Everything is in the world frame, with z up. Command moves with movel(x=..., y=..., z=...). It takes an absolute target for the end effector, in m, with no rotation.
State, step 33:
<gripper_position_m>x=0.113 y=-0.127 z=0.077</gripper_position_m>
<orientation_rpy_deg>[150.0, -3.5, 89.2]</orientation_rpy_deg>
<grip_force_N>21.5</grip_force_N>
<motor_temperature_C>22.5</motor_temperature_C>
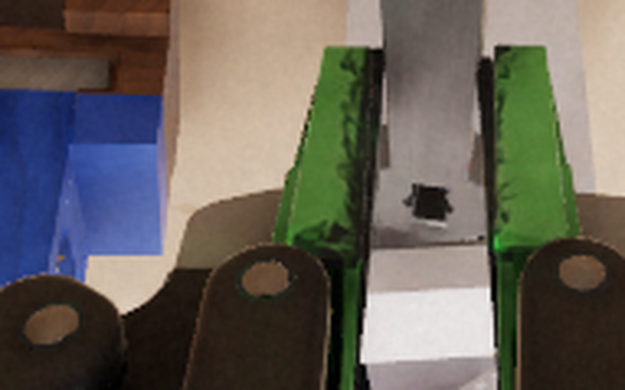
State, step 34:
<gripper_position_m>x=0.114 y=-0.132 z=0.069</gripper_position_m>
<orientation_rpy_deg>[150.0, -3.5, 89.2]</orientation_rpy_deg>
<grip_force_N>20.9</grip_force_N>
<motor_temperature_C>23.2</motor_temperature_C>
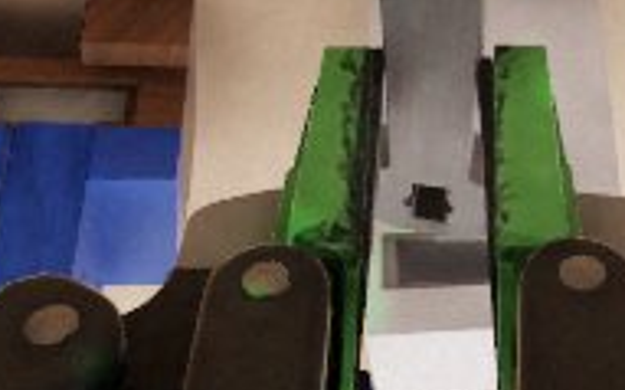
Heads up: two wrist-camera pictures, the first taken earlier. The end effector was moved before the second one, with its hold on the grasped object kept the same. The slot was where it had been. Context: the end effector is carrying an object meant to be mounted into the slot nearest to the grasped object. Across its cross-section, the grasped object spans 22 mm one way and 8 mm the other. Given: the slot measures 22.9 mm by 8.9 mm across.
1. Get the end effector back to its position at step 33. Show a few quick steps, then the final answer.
Now at x=0.114 y=-0.132 z=0.069
Move by x=-0.001 y=0.005 z=0.008
x: 0.114 - 0.001 = 0.113
y: -0.132 + 0.005 = -0.127
z: 0.069 + 0.008 = 0.077
So: movel(x=0.113, y=-0.127, z=0.077)
